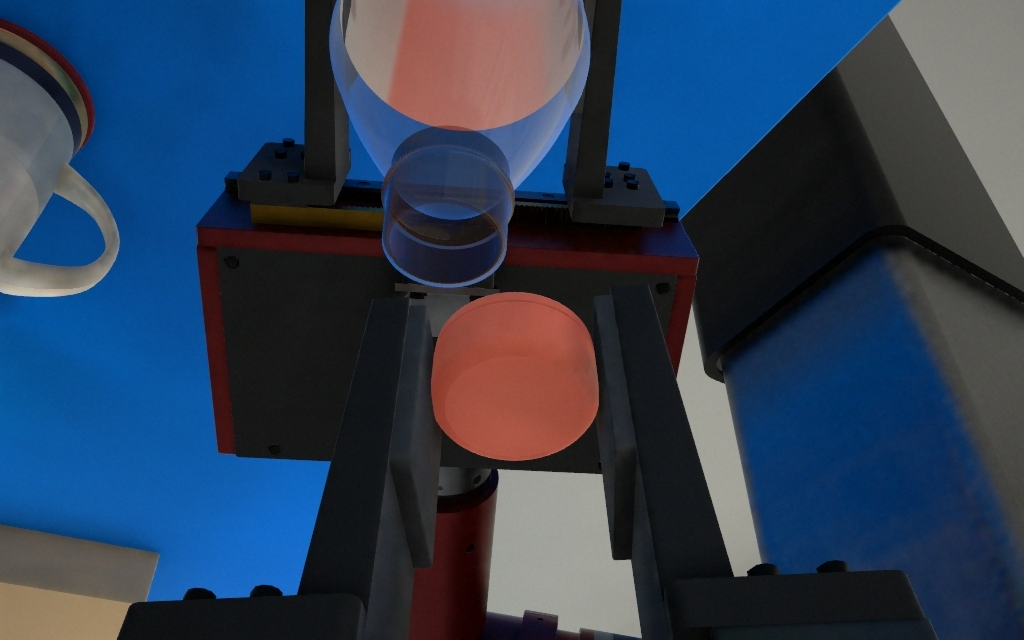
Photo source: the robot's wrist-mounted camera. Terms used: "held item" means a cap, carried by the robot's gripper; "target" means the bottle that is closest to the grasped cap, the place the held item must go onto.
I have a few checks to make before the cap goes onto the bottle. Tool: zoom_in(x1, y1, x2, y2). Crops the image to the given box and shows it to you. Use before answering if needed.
zoom_in(290, 110, 730, 550)
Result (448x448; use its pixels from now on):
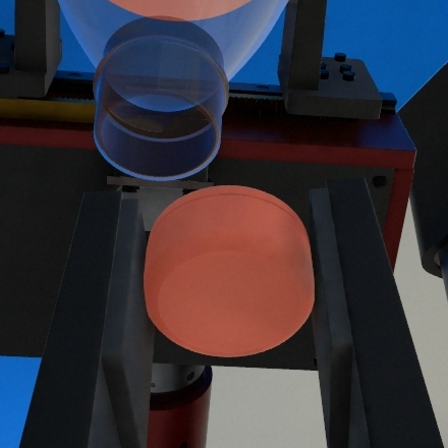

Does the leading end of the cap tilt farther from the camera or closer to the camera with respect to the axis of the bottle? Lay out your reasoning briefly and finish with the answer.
If it were straight, the cap would be seen about 51° from end-on
It's seen about 41° from end-on
Its tail end leans 51 - 41 = 10° closer to the camera, so its leading end points farther from the camera
So: Farther

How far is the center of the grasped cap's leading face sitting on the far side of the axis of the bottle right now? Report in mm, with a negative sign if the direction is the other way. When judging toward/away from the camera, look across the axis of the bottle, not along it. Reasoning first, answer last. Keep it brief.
Leading end at (228, 247), bottle at (157, 137)
Gap along the axis ≈ 24.4 mm
Pushed straight on, it lands at (228, 153)
Its miss has a component of 12.8 px farther from the camera
Scale that way ≈ 3.55 px/mm
Offset = 12.8 / 3.55 = 3.6 mm
So: 3.6

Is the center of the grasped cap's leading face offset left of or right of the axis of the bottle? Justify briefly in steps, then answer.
Leading end at (228, 247), bottle at (157, 137)
Gap along the axis ≈ 24.4 mm
Pushed straight on, it lands at (228, 153)
Its miss has a component of 71.4 px right
Scale that way ≈ 4.98 px/mm
Offset = 71.4 / 4.98 = 14.3 mm
So: Right
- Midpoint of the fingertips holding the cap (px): (228, 249)
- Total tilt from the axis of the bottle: 10°
